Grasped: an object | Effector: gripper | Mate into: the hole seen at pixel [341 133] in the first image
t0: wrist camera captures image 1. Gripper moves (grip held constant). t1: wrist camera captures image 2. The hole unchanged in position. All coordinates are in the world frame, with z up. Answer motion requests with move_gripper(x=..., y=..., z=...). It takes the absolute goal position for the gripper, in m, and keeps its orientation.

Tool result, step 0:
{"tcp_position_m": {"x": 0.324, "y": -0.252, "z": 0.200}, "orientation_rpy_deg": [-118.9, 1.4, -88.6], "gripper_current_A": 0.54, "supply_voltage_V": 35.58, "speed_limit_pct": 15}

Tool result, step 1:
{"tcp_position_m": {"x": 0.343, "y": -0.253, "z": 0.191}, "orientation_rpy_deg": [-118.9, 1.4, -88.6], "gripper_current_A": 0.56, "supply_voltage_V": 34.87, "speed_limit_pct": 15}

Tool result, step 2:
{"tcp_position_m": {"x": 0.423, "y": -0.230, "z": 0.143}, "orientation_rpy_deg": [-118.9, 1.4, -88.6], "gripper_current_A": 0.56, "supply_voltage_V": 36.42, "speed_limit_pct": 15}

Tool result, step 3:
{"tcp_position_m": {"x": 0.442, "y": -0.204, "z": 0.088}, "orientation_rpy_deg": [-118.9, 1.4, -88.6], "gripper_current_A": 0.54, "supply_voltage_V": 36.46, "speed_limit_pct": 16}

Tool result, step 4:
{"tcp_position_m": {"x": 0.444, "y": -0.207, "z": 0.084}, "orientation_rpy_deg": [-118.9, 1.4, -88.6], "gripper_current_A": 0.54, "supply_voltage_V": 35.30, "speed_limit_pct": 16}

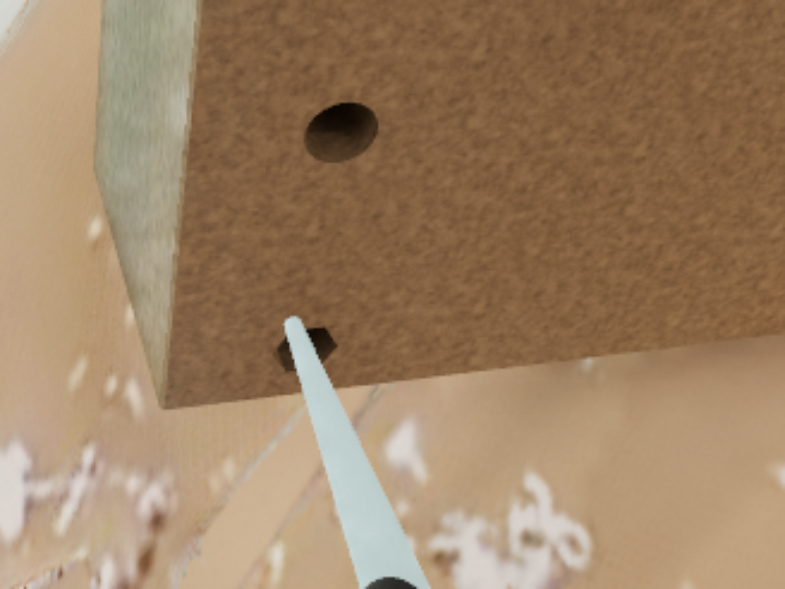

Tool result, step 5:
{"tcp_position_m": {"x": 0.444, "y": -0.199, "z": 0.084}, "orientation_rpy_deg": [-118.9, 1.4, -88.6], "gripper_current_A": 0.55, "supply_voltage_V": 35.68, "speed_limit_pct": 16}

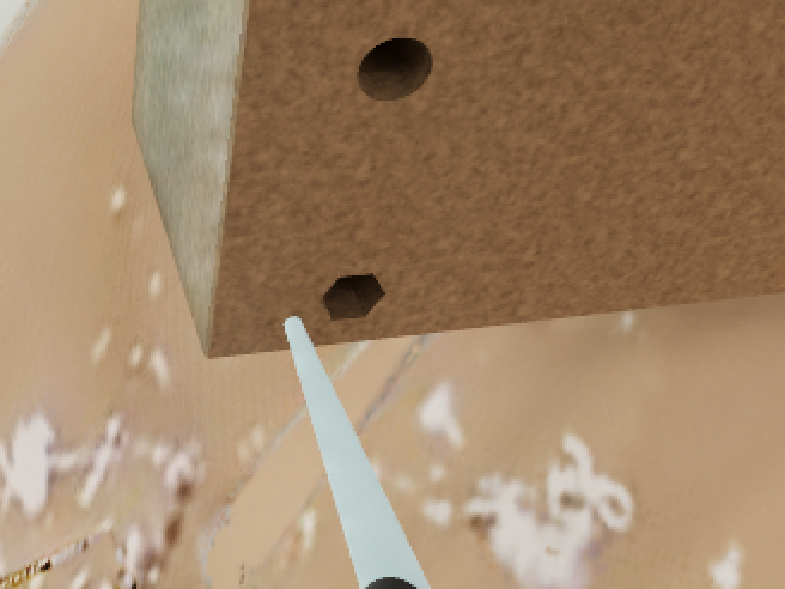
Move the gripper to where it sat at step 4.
move_gripper(x=0.444, y=-0.207, z=0.084)
